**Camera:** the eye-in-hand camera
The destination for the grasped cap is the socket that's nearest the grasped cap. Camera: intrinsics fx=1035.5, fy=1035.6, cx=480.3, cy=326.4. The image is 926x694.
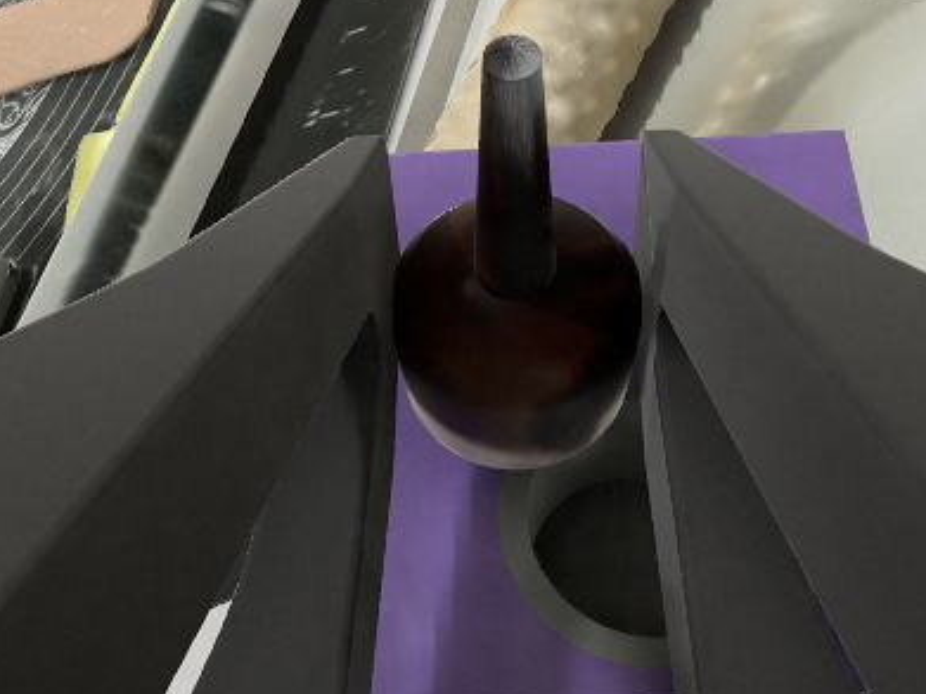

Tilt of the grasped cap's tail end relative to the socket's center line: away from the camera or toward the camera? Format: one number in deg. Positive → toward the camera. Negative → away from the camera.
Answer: 1

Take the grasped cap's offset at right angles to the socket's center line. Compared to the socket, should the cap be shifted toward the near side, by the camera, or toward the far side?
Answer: Toward the near side, 10 mm.

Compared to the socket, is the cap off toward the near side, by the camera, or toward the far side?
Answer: Toward the far side, 10 mm.

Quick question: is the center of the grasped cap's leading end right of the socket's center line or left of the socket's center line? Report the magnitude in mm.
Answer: Left, 13 mm

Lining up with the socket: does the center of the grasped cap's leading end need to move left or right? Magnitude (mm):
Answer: Right, 13 mm
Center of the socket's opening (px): (649, 512)
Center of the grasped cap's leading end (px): (516, 368)
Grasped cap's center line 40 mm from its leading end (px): (511, 82)
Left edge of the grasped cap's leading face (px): (406, 356)
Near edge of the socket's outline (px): (640, 637)
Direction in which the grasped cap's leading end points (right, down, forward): [0.04, 0.45, 0.89]
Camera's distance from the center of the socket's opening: 9.7 cm
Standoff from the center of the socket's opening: 6 mm
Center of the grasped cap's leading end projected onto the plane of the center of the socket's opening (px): (517, 395)
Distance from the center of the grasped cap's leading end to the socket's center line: 17 mm
